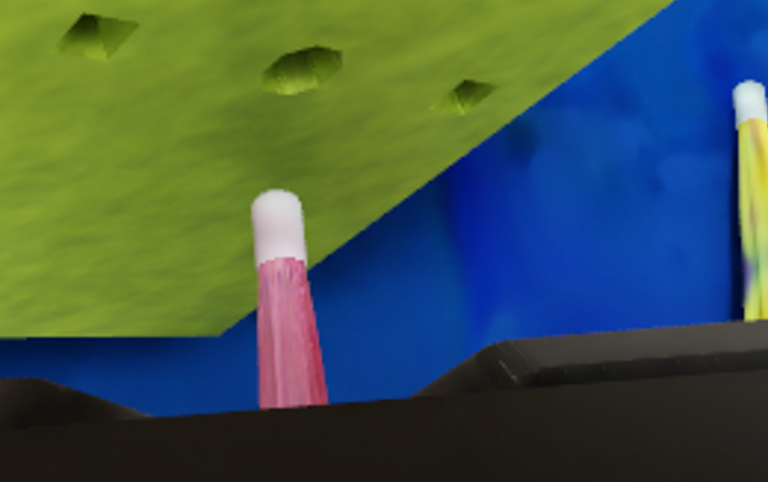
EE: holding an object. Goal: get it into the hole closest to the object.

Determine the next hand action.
Tilt the object's back end 10° to the right and 7° further from the camera, pivoting on its leading end. Shift the object 7 mm to the right and 5 mm further from the camera. Then slide it straight in.
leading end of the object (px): [275, 196]
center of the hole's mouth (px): [301, 71]
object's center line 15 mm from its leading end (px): [287, 331]
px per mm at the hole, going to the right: 9.0
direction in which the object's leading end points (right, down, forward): [-0.06, -0.85, 0.52]
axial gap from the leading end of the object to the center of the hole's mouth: 16 mm
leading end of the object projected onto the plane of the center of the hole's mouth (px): [236, 70]
